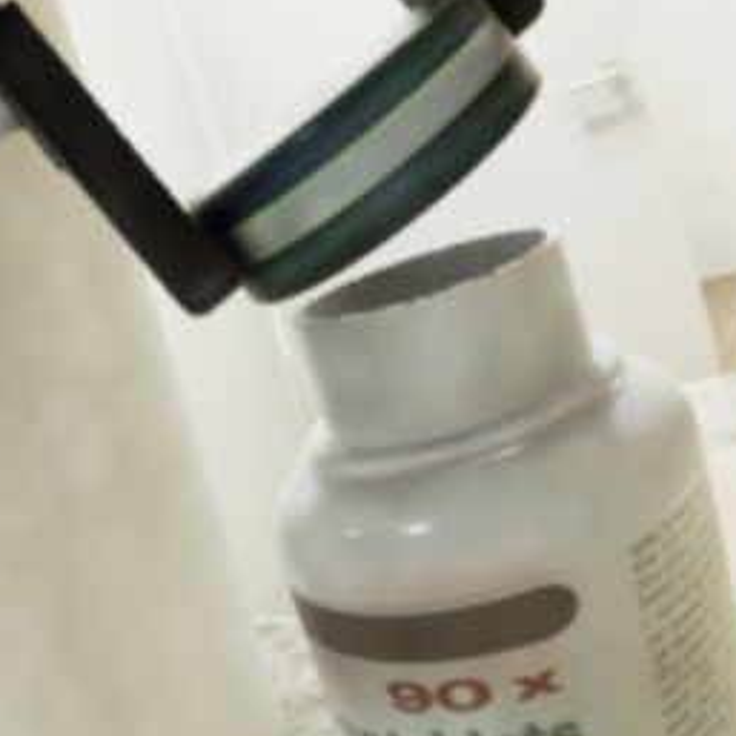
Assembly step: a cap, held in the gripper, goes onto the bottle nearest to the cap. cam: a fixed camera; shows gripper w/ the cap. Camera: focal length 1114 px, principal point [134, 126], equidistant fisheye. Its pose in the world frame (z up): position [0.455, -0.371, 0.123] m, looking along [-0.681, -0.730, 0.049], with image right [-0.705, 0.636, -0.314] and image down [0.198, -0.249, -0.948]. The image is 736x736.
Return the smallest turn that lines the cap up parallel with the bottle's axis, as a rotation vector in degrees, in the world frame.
[-13, -16, 0]
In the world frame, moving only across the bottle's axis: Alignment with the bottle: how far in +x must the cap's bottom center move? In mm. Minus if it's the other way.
-1.4
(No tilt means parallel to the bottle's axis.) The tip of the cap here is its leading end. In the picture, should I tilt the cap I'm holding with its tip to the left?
Yes
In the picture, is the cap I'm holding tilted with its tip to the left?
No
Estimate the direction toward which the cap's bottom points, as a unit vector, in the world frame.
[-0.28, 0.22, -0.94]
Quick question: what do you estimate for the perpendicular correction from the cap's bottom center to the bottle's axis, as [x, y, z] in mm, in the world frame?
[-1.4, -1.1, 0.0]
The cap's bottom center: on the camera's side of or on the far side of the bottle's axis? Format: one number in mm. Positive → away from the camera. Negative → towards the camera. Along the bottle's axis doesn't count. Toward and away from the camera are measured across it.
-1.8
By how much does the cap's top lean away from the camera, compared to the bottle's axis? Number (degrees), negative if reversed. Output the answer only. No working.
-6
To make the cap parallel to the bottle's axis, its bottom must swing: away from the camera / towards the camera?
towards
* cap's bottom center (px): [398, 188]
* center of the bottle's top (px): [424, 272]
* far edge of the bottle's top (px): [418, 253]
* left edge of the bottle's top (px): [290, 315]
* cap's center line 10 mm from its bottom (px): [342, 117]
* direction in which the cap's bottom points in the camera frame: [0.63, 0.78, -0.02]
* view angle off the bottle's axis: 81°
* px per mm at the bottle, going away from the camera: 1.4
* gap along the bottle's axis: 10.1 mm
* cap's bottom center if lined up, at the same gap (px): [397, 187]
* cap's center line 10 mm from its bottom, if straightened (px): [369, 102]
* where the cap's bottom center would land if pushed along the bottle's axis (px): [425, 274]
